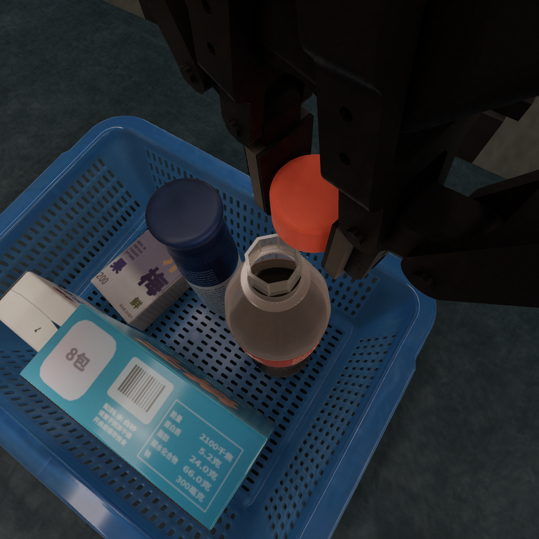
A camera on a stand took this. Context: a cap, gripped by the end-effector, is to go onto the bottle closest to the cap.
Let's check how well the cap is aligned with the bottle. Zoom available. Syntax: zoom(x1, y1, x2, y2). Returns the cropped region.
zoom(190, 100, 430, 340)
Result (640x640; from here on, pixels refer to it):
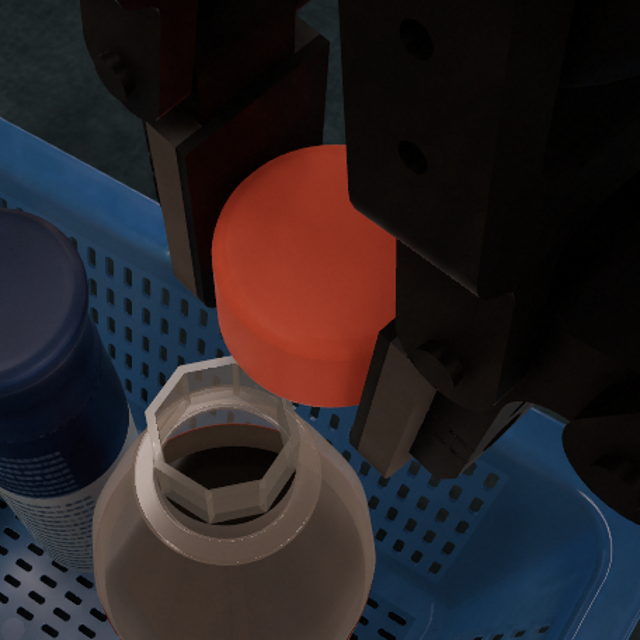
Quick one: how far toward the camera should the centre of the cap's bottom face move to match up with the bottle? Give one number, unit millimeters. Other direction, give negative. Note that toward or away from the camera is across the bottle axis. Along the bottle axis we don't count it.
7.8
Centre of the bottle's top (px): [221, 424]
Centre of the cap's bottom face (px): [328, 310]
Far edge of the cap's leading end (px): [329, 217]
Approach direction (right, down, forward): [0.04, 0.35, 0.93]
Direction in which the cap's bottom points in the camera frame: [0.06, 0.35, 0.93]
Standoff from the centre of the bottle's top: 22.3 mm
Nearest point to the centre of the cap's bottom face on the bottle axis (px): [216, 360]
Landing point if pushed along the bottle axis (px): [318, 381]
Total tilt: 1°
